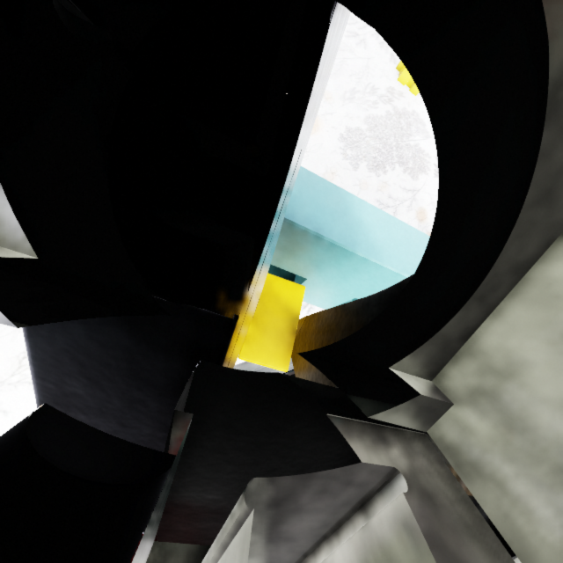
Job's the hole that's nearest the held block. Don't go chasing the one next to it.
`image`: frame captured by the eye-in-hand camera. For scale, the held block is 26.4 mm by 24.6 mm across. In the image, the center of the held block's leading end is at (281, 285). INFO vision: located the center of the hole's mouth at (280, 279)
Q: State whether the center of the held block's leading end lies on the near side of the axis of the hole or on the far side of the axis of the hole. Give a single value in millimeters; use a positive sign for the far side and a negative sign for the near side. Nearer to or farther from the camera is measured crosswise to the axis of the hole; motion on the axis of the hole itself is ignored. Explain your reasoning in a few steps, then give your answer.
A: Leading end at (281, 285), hole at (280, 279)
Gap along the axis ≈ 2.6 mm
Pushed straight in, it lands at (282, 282)
Its miss has a component of 2.8 px to the far side
Scale that way ≈ 0.67 px/mm
Offset = 2.8 / 0.67 = 4.2 mm
=> 4.2
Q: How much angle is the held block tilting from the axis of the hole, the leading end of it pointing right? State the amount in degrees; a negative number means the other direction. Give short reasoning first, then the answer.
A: Leading end at (281, 285)
50 mm back along its center line: (260, 363)
If it were straight, that would be at (261, 364)
The difference has a component of 1.3 px left
At about 1.79 px/mm, that's 1.3 / 1.79 = 0.7 mm
Its back end leans asin(0.7 / 50) = 1° that way, so its leading end points right
=> 1
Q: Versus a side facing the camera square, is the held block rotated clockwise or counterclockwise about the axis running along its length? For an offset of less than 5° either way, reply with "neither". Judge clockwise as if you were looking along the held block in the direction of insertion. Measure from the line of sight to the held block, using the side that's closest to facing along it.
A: clockwise
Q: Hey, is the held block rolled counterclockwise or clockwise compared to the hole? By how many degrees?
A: counterclockwise, 4°
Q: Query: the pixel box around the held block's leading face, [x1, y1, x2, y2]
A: [261, 271, 306, 297]
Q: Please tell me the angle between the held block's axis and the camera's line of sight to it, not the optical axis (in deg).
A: 66°
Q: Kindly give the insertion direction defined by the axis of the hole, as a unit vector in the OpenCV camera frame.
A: [0.23, -0.86, 0.46]
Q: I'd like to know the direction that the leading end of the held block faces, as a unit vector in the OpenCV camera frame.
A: [0.25, -0.87, 0.43]
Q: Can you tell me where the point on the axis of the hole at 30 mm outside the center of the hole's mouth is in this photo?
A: (268, 322)
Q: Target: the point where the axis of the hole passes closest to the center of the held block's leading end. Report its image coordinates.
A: (279, 282)
